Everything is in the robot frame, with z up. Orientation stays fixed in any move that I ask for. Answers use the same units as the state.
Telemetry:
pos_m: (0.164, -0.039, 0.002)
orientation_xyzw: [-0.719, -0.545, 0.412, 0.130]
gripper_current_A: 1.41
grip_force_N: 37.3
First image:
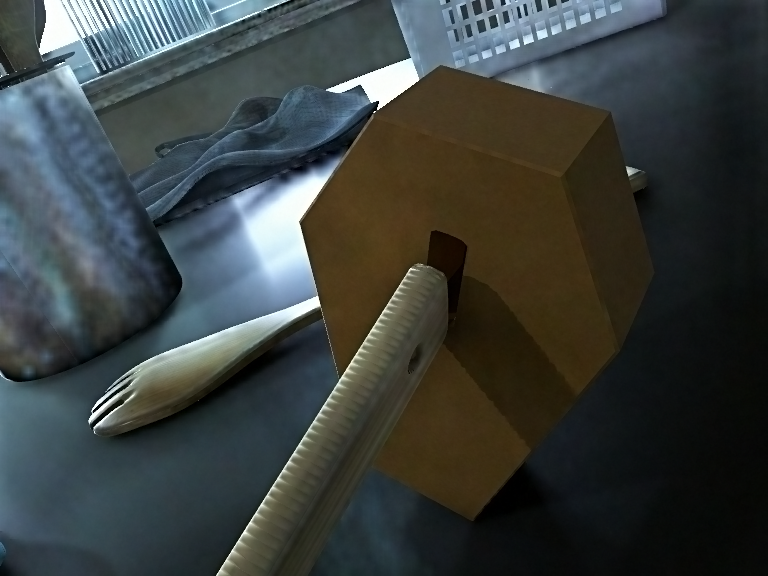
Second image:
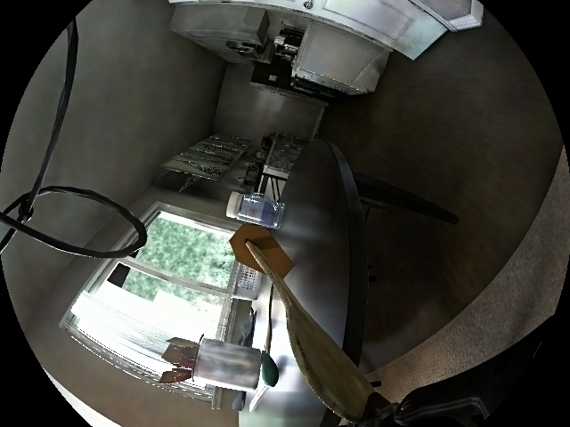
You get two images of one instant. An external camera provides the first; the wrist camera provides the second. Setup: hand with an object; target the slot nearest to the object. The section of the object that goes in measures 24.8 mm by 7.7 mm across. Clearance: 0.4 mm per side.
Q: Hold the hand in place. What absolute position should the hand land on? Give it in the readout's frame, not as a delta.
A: (0.164, -0.039, 0.002)
